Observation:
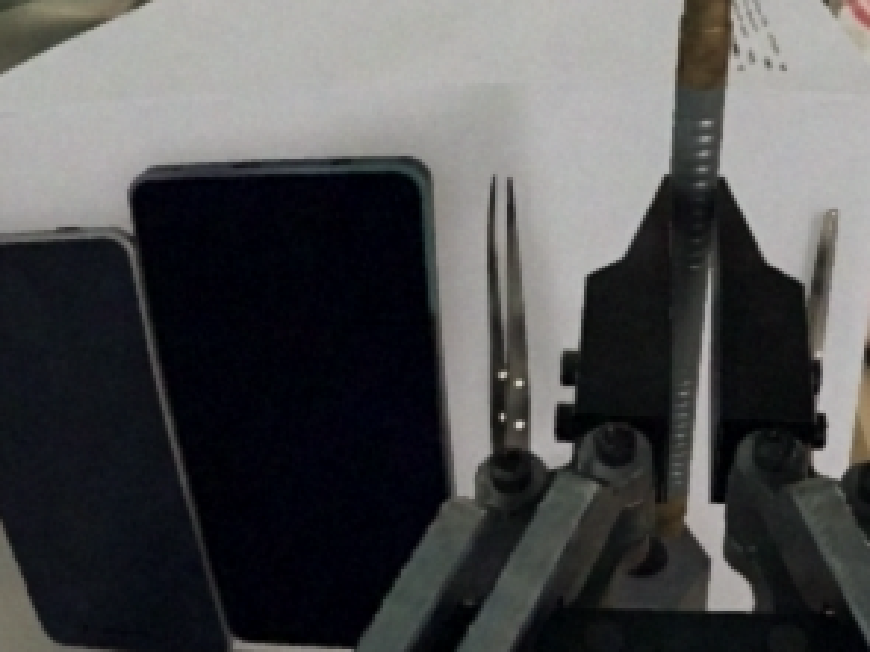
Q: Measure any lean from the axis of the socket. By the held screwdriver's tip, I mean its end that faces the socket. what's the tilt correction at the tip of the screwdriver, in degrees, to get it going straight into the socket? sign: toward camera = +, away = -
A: +3°
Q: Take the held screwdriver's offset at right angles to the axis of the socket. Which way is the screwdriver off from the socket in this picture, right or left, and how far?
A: Right, 6.3 mm
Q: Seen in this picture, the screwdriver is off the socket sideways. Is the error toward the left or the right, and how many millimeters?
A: Toward the right, 6.3 mm
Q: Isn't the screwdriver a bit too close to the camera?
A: Yes
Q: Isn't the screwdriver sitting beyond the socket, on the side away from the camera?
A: No
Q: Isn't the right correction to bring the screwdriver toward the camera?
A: No
